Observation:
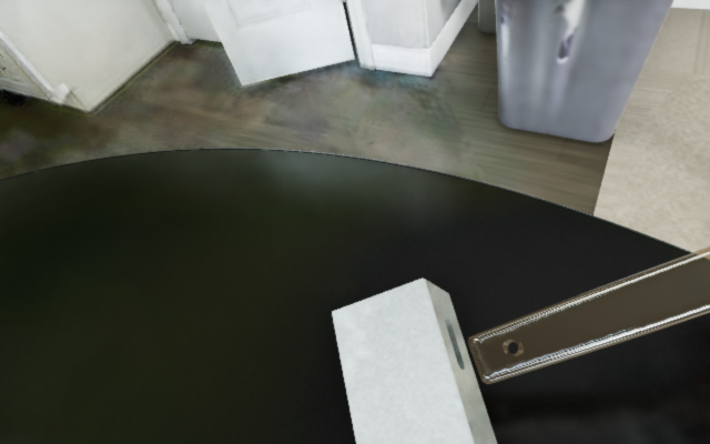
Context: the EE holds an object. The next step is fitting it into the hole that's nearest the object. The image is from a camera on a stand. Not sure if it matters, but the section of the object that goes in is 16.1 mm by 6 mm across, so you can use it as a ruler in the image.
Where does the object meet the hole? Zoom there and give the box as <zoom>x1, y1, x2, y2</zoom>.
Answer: <zoom>420, 224, 640, 444</zoom>
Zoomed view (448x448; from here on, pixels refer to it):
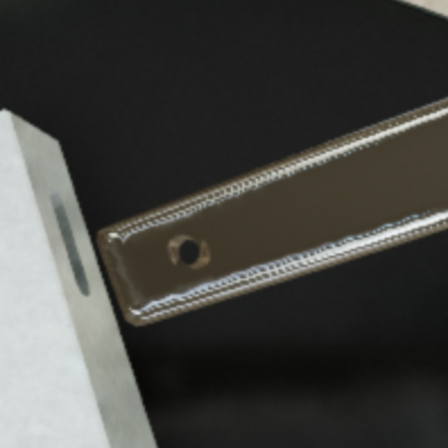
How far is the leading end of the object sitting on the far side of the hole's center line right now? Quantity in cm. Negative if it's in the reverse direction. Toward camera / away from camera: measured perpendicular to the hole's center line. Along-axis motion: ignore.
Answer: 1.12
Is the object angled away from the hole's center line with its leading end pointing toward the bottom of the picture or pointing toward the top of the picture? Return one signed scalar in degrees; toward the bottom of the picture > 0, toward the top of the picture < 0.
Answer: 4
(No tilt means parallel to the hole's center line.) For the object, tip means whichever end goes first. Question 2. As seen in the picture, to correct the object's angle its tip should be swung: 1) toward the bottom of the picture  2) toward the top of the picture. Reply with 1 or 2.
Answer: 2
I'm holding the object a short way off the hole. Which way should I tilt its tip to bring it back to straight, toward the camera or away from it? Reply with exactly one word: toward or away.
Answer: toward
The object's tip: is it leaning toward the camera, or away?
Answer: away
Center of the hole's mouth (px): (69, 240)
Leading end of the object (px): (111, 279)
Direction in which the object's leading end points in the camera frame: [-0.78, 0.46, 0.43]
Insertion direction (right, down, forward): [-0.86, 0.38, 0.34]
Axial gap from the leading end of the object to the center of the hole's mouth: 0.19 cm
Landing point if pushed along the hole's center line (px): (100, 282)
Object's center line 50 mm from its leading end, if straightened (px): (443, 185)
